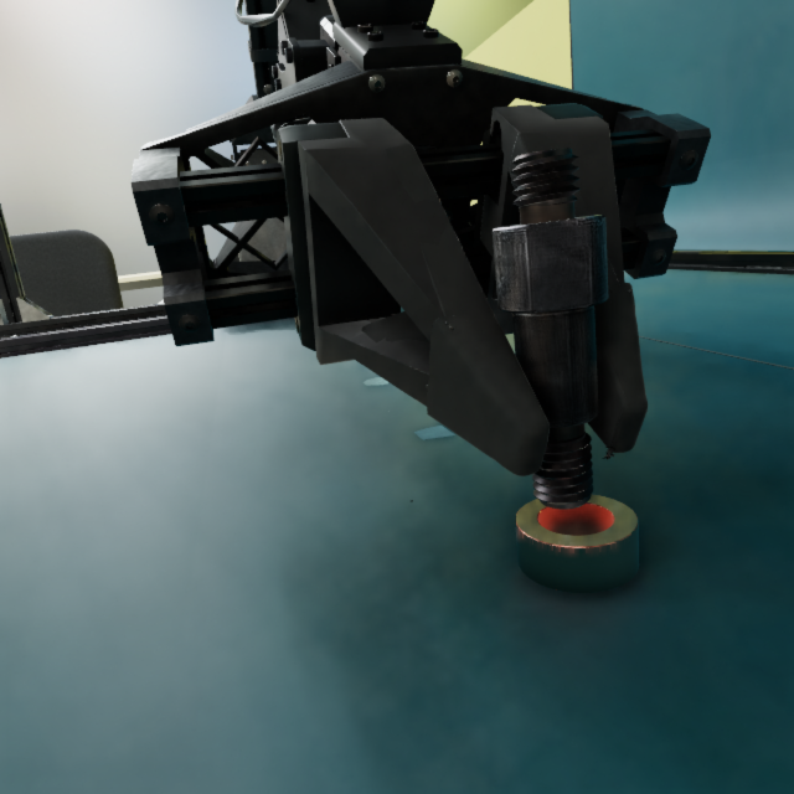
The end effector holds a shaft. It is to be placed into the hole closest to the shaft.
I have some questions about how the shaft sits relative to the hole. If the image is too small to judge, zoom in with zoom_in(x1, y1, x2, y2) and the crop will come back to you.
zoom_in(420, 230, 790, 600)
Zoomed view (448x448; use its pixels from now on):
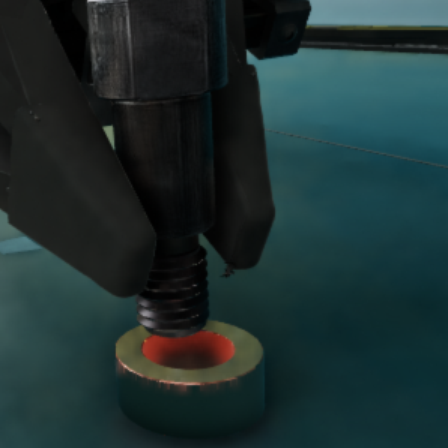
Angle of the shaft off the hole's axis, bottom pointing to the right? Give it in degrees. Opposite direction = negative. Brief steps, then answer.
Bottom at (171, 324)
50 mm back along its center line: (154, 23)
If it were straight, that would be at (157, 23)
The difference has a component of 3.5 px to the left
At about 6.82 px/mm, that's 3.5 / 6.82 = 0.5 mm
Its back end leans asin(0.5 / 50) = 1° that way, so its bottom points to the right
Answer: 1
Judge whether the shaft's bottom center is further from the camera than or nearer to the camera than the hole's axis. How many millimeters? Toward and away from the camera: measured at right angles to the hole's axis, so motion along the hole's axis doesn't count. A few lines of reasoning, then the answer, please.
Bottom at (171, 324), hole at (187, 347)
Gap along the axis ≈ 6.0 mm
Pushed straight in, it lands at (173, 356)
Its miss has a component of 9.0 px nearer to the camera
Scale that way ≈ 2.68 px/mm
Offset = 9.0 / 2.68 = 3.4 mm
Answer: Nearer, 3.4 mm
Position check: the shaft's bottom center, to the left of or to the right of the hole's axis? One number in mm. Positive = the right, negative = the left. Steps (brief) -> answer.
Bottom at (171, 324), hole at (187, 347)
Gap along the axis ≈ 6.0 mm
Pushed straight in, it lands at (173, 356)
Its miss has a component of 14.5 px to the left
Scale that way ≈ 6.01 px/mm
Offset = 14.5 / 6.01 = 2.4 mm
Answer: -2.4
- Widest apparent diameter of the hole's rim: 91 px
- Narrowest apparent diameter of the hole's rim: 40 px
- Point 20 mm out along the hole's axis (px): (182, 239)
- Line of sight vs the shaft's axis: 65°
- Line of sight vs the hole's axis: 63°
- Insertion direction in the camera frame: [0.11, 0.96, 0.26]
